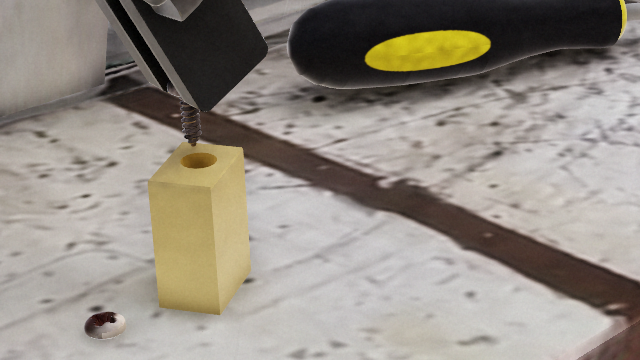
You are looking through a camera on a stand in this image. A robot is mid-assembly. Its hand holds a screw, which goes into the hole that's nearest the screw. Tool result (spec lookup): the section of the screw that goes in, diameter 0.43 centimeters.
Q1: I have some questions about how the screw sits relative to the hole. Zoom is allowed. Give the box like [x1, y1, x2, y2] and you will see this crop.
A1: [140, 100, 240, 200]
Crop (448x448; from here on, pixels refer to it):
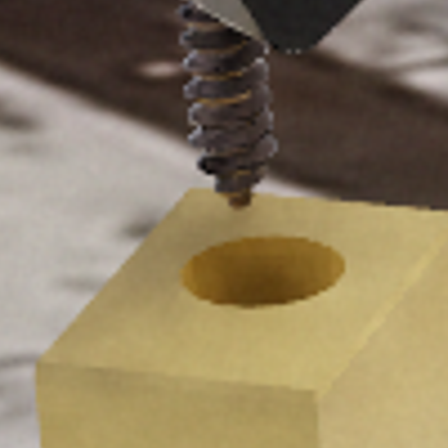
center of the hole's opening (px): [262, 271]
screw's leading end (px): [240, 203]
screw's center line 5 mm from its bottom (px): [232, 114]
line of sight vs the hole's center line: 65°
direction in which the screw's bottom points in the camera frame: [0.04, 0.89, 0.45]
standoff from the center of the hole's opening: 1 mm
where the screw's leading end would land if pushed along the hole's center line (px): [241, 221]
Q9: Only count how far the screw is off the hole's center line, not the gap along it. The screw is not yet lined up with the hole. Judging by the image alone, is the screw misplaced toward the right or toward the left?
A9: Toward the left
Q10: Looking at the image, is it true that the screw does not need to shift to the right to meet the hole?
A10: No
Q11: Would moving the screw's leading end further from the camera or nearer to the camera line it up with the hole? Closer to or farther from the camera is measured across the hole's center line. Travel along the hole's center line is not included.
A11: nearer
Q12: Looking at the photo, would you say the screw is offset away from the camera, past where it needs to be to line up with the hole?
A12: Yes
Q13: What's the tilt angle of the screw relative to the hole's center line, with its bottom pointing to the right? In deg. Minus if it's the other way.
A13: 0
